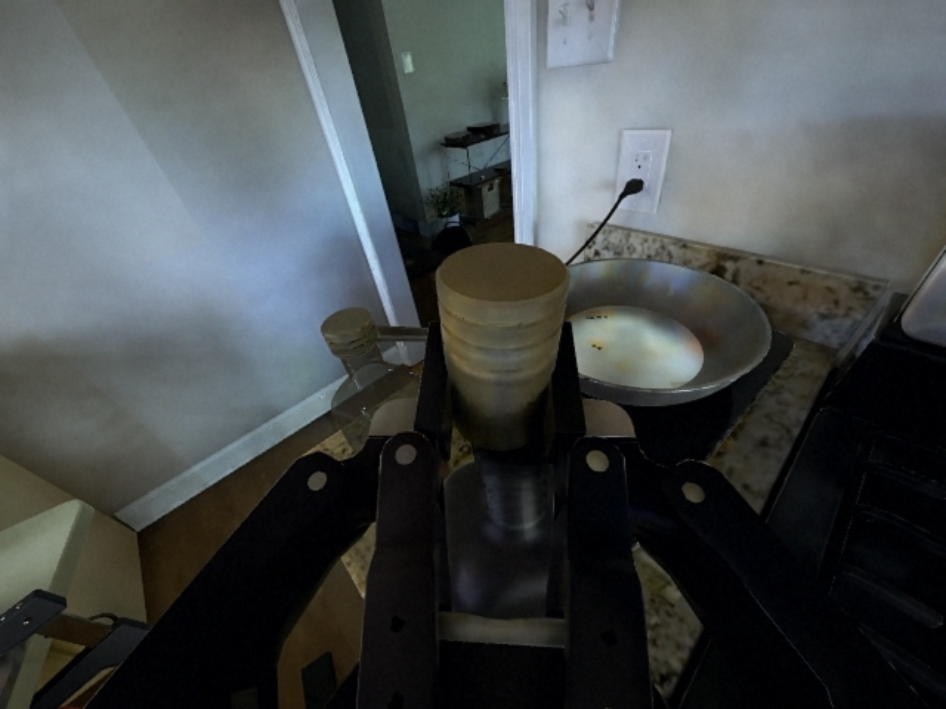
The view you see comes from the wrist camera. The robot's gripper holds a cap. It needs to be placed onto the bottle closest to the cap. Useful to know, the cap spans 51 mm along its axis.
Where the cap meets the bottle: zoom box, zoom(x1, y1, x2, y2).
zoom(320, 200, 670, 550)
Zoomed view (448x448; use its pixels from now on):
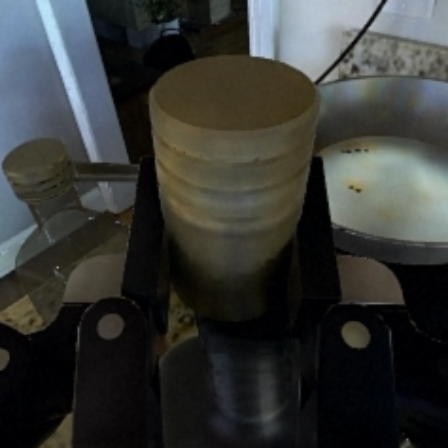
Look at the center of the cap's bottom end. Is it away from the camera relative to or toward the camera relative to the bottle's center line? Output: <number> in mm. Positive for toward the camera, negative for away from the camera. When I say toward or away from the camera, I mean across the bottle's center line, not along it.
2.3
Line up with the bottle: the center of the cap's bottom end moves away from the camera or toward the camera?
Away
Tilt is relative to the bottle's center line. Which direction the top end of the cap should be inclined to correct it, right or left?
It should be inclined to the left.
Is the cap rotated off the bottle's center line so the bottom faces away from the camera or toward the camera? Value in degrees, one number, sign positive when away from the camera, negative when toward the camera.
0
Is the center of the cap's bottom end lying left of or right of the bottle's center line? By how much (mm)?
Left, 3.0 mm
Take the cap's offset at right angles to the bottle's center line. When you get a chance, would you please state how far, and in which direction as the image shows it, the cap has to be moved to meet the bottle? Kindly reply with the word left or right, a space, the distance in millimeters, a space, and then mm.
right 3.0 mm
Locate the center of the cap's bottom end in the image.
(229, 271)
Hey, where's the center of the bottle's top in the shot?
(241, 282)
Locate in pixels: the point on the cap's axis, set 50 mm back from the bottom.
(233, 93)
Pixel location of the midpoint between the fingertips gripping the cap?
(230, 181)
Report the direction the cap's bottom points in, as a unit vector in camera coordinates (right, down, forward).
[0.03, 0.76, 0.65]
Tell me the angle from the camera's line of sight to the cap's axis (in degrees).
40°
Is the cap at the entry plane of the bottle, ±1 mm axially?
No
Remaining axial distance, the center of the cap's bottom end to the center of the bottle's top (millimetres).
7.5 mm
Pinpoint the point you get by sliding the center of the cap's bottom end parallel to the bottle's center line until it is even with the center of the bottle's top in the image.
(231, 289)
